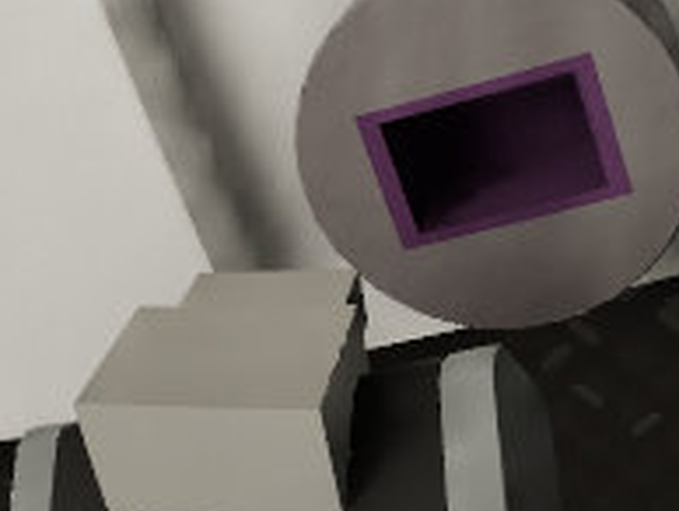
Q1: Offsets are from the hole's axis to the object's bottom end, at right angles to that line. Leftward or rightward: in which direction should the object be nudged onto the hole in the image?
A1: Rightward
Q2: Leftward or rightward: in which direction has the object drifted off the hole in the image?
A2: Leftward
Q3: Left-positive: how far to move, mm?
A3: -15.5 mm
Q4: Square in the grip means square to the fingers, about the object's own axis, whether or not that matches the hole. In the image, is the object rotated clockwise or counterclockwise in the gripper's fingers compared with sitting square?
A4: clockwise
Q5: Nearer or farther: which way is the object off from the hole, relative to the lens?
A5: Farther
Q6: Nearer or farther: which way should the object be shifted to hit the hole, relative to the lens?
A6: Nearer
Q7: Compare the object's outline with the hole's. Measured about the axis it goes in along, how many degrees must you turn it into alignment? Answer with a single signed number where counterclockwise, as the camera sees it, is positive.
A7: +12 degrees
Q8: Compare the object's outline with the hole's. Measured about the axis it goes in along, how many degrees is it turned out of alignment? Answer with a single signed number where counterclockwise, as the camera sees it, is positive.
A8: -12 degrees
